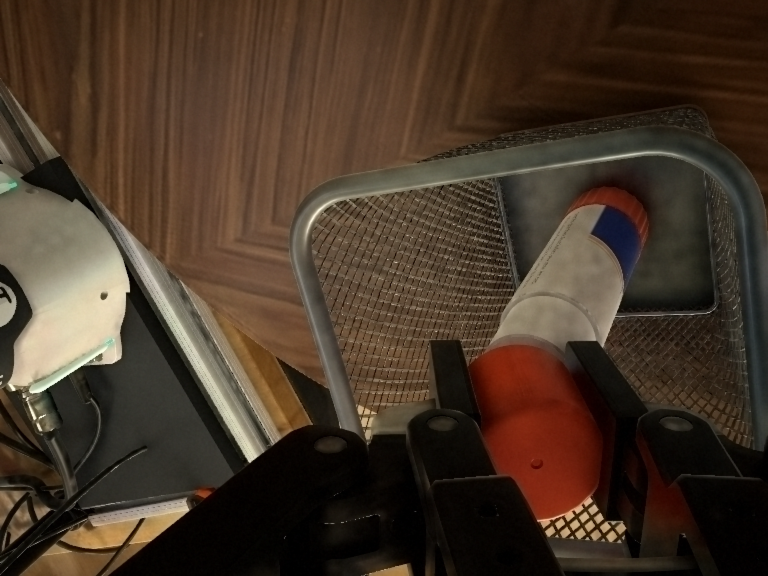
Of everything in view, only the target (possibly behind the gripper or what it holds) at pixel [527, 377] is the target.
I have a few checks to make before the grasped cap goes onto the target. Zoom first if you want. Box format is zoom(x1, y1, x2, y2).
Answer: zoom(390, 210, 670, 490)
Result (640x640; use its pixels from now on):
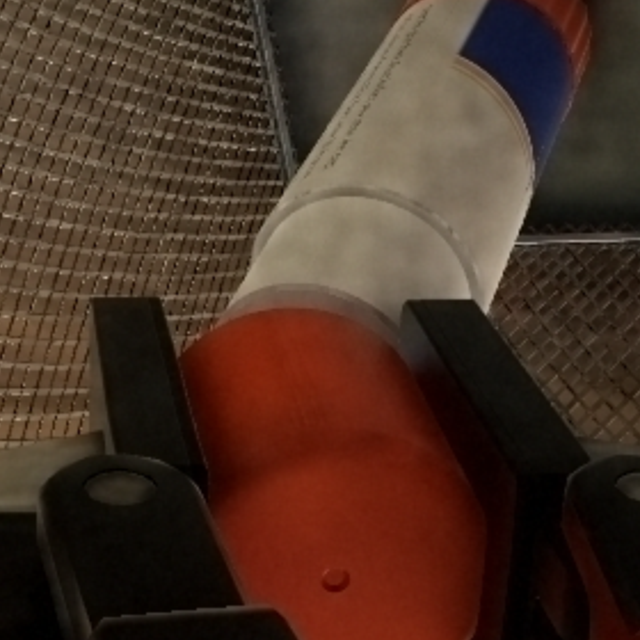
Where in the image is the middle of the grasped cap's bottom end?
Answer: (284,435)
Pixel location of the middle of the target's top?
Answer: (315,382)
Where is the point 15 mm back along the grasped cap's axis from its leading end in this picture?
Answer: (312,513)
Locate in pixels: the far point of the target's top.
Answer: (273,462)
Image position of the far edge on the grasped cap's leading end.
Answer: (239,553)
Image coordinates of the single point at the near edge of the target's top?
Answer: (359,297)
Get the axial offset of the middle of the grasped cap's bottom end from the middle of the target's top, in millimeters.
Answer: 10.6
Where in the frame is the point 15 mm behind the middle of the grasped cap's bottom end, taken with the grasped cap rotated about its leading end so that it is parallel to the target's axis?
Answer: (236,527)
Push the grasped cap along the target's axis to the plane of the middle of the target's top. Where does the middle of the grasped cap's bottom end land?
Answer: (314,377)
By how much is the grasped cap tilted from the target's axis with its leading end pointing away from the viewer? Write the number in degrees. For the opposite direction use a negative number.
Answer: 17.4
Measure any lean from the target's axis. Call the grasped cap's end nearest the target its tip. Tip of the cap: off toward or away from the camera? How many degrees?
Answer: Away, 17.4°
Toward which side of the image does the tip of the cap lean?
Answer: Left
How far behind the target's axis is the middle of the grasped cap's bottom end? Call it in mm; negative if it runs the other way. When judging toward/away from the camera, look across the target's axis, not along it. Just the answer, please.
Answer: -0.6
